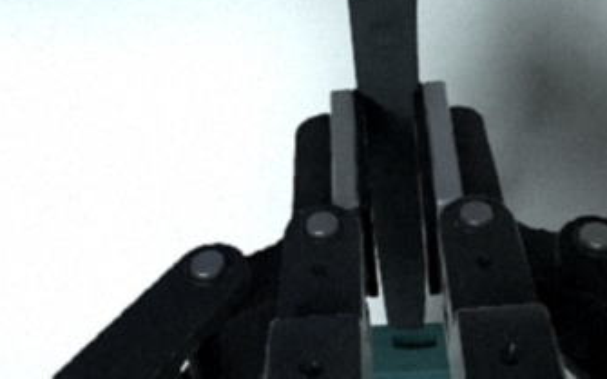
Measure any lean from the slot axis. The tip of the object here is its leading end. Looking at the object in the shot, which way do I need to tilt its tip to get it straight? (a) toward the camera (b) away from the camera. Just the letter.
a
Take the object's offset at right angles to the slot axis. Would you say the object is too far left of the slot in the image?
Yes
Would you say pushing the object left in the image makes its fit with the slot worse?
Yes
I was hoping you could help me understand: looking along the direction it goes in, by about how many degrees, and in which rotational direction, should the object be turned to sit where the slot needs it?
5° counterclockwise
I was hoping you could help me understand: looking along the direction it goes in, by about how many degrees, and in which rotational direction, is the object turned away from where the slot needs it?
5° clockwise
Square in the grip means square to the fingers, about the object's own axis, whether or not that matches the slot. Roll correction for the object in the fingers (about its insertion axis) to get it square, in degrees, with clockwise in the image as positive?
-7°
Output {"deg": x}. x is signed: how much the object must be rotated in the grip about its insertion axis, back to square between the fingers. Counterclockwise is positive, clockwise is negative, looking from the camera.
{"deg": 7}
